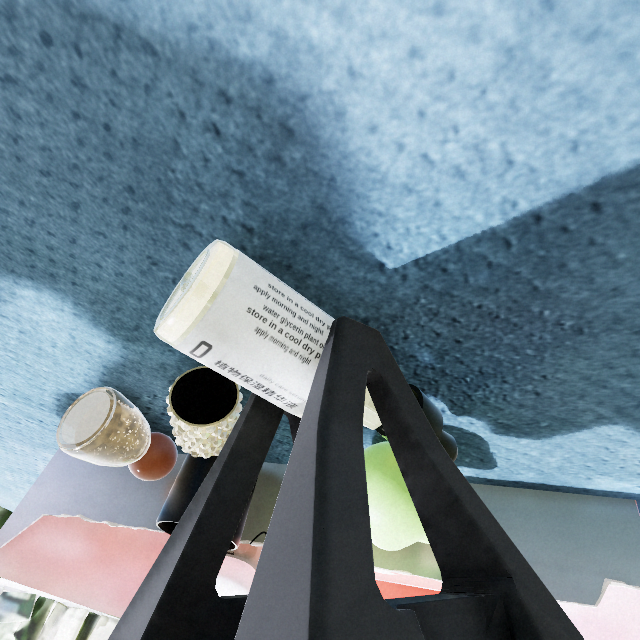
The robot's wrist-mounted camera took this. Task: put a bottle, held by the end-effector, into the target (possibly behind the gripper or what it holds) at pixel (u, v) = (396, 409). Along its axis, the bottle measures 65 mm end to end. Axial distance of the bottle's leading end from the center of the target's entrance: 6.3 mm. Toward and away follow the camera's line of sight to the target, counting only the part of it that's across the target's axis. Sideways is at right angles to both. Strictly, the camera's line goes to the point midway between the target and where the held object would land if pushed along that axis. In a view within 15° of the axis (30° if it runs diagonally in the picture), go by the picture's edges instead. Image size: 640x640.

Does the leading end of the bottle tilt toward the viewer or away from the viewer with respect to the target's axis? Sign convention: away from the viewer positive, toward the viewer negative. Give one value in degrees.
-5
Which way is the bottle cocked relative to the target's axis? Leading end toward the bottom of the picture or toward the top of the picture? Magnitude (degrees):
7° up
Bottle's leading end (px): (378, 407)
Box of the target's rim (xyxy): [375, 387, 419, 432]
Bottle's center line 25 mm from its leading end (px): (313, 366)
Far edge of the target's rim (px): (383, 397)
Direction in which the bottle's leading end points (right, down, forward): [0.75, 0.53, 0.39]
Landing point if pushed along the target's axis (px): (390, 418)
